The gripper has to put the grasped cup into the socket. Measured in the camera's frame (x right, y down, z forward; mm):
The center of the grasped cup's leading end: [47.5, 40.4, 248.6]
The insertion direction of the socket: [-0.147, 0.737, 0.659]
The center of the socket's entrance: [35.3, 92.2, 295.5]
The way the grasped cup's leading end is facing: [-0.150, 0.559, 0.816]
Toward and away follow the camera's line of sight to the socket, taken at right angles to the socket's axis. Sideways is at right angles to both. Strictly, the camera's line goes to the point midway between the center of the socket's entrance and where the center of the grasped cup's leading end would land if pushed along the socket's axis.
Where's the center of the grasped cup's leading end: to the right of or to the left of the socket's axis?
Right
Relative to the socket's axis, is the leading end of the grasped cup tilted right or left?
Left
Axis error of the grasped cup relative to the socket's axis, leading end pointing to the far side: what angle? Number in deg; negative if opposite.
12.2
